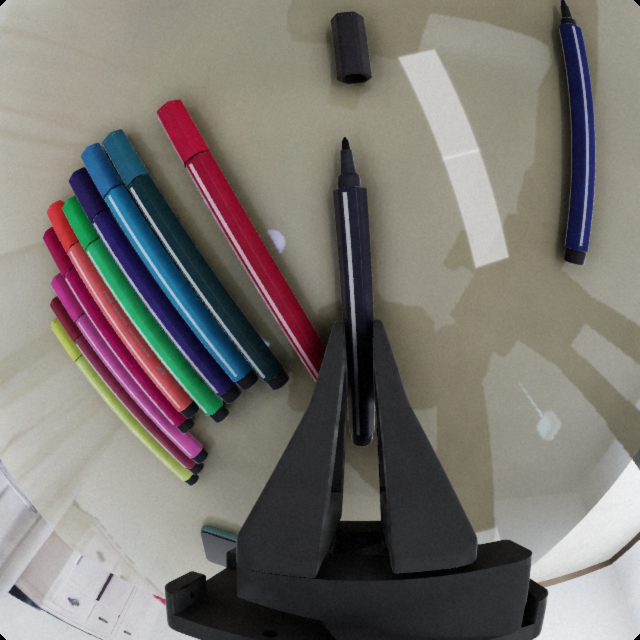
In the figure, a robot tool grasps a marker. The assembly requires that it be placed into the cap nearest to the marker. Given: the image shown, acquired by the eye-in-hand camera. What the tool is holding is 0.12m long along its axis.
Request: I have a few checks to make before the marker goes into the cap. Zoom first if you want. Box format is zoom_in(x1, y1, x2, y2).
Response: zoom_in(230, 50, 440, 260)
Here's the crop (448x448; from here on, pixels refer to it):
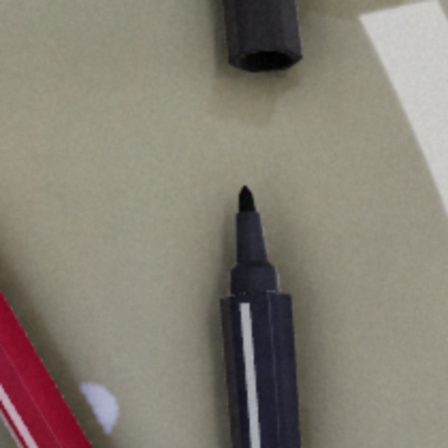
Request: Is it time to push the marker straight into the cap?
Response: No. Move the marker 5.1 mm right. Then push it straight in.
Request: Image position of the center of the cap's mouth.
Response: (265, 61)
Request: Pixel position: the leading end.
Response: (244, 185)
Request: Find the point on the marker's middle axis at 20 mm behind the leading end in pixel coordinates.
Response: (256, 310)
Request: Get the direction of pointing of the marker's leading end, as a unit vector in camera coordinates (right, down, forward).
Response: [-0.09, -0.93, -0.34]
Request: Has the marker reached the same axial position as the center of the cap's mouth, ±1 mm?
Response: no
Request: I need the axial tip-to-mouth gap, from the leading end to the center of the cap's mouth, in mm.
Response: 21.3 mm
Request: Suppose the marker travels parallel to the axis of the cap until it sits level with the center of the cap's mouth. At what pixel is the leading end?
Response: (232, 62)
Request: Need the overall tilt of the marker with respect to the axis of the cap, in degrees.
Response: 2 deg
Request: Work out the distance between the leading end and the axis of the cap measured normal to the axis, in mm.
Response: 5.1 mm
